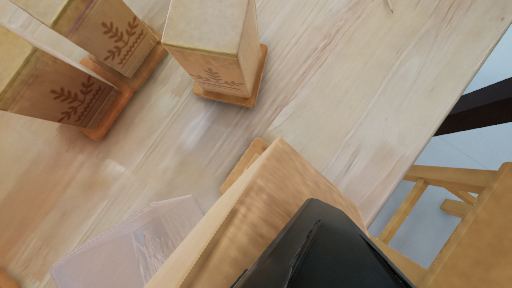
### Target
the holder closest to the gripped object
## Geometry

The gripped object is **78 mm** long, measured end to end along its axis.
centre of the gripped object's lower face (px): [283, 205]
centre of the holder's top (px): [262, 188]
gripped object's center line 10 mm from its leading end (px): [279, 218]
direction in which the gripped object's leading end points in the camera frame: [0.23, -0.24, 0.94]
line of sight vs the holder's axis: 5.6°
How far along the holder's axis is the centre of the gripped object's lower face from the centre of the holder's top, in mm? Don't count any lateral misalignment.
Can't tell exactly from nearly end-on: roughly 40 to 56 mm. A look from the side would settle it.
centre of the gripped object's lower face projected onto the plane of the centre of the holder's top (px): [279, 194]
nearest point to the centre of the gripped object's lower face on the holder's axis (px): [258, 198]
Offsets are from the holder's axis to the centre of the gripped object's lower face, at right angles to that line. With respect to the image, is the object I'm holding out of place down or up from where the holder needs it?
down
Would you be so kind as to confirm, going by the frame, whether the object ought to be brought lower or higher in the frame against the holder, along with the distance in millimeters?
Higher, 3.1 mm
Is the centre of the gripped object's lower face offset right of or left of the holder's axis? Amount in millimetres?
right, 10.4 mm
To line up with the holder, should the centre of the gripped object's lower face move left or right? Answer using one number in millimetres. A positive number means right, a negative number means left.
-10.4
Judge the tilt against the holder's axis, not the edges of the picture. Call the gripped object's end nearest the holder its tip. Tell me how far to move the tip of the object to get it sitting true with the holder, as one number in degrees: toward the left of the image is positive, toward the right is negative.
10.0°
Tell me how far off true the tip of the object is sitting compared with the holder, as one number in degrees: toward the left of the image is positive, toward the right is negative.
-10.0°
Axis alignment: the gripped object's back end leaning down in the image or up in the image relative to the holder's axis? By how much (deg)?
down, 19.2°
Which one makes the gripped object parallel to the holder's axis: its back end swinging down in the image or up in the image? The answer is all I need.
up
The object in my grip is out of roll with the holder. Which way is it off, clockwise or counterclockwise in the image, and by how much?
Clockwise, by 8.8°.
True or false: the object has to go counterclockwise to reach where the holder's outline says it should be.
True.
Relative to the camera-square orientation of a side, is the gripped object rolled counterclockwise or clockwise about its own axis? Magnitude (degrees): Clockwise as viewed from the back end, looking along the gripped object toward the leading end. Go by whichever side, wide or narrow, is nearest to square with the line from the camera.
clockwise, 29.1°
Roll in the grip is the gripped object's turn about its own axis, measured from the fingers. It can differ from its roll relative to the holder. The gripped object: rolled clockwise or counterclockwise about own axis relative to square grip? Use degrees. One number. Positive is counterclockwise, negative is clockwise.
-7.5
